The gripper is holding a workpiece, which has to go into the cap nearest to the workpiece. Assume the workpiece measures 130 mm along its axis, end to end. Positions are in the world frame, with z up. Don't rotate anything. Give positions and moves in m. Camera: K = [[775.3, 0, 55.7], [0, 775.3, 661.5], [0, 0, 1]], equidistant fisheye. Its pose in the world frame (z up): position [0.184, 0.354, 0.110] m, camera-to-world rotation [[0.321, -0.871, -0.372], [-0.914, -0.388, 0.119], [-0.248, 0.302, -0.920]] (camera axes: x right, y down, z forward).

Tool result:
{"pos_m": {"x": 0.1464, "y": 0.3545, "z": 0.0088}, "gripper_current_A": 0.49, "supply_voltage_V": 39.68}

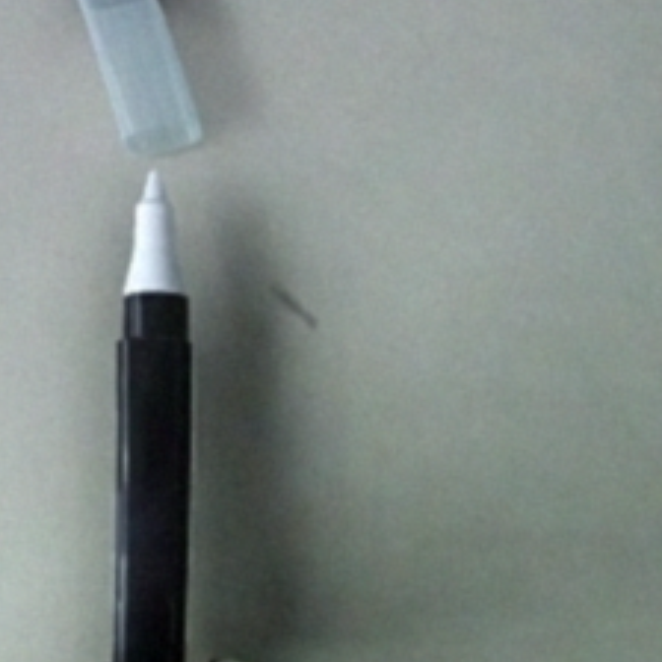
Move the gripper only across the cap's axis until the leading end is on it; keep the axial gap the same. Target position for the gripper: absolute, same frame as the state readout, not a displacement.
{"x": 0.1476, "y": 0.3527, "z": 0.0043}

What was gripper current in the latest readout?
0.49 A
